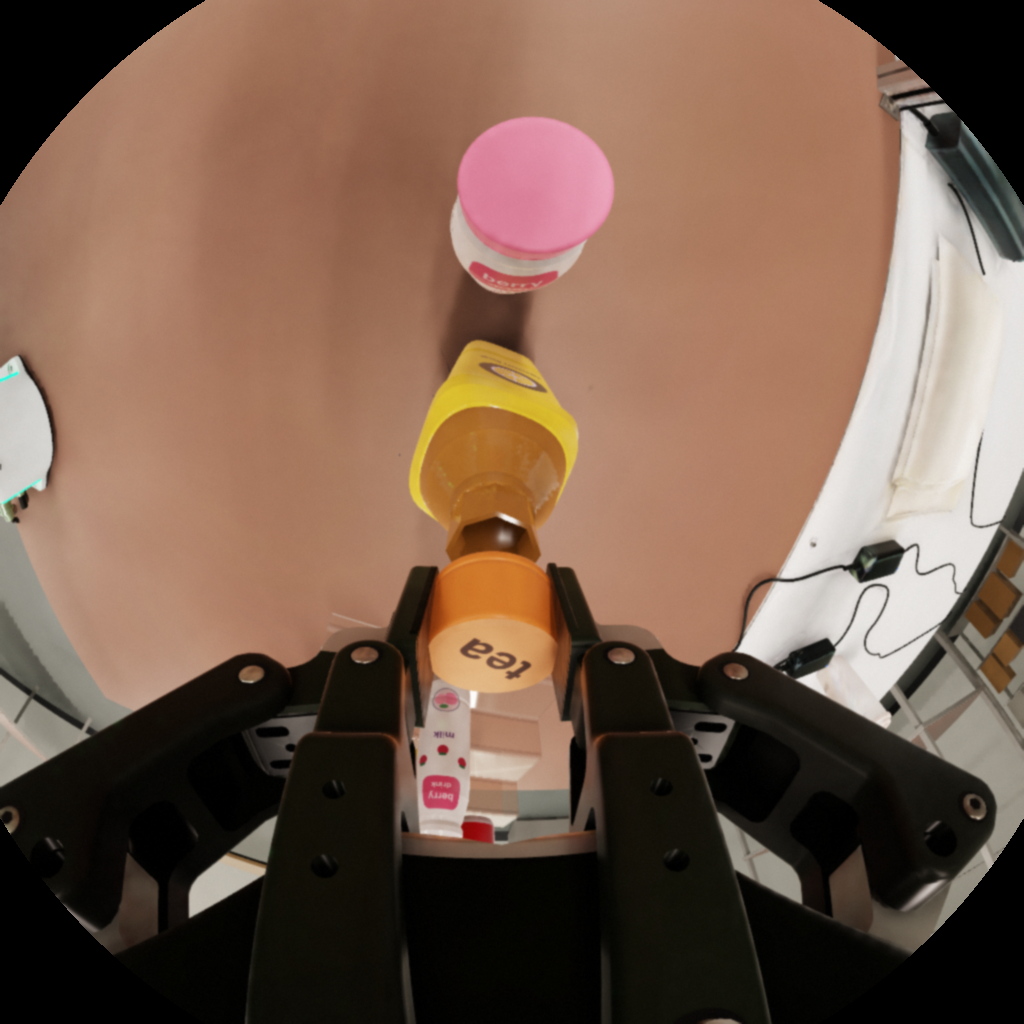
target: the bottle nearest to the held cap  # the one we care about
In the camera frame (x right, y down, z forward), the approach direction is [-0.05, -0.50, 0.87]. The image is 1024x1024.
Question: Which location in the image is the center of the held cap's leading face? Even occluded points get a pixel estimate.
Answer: [492, 594]
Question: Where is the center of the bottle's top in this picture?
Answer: [493, 552]
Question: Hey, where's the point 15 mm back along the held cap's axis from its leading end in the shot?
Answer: [492, 640]
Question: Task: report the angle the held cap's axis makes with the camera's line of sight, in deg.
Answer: 47 degrees
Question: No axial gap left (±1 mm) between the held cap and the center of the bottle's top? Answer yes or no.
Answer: no
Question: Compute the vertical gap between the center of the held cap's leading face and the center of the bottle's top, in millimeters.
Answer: 10.3 mm
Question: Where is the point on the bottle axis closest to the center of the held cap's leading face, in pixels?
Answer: [494, 576]
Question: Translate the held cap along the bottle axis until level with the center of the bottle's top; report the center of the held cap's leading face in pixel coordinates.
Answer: [492, 569]
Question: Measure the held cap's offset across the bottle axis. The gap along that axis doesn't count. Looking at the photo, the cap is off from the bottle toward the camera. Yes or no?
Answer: No
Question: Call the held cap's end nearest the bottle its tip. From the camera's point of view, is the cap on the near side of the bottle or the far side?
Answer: The far side.
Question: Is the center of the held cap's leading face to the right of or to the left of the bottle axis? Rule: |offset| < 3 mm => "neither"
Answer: neither
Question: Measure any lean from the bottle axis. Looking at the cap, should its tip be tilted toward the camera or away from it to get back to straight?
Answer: away
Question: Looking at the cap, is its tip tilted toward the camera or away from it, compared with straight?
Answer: toward
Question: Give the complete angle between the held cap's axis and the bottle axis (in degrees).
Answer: 6 degrees
